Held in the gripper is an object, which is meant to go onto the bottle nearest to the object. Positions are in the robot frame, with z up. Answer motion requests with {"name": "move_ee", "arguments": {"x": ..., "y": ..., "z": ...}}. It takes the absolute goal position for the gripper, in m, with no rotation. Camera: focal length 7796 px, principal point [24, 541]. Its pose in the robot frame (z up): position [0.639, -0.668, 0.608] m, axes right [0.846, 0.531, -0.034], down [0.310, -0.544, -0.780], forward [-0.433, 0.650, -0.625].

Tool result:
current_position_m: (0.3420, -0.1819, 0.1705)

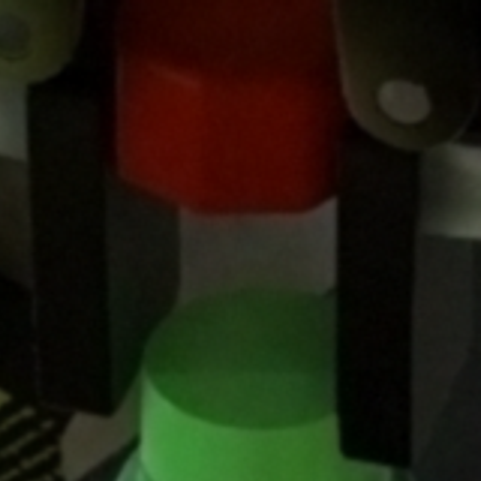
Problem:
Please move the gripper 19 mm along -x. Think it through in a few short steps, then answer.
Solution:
Now at (0.3420, -0.1819, 0.1705)
Move by (-0.0190, 0.0000, 0.0000)
x: 0.3420 - 0.0190 = 0.3230
y: -0.1819 + 0.0000 = -0.1819
z: 0.1705 + 0.0000 = 0.1705
Final answer: {"name": "move_ee", "arguments": {"x": 0.3230, "y": -0.1819, "z": 0.1705}}
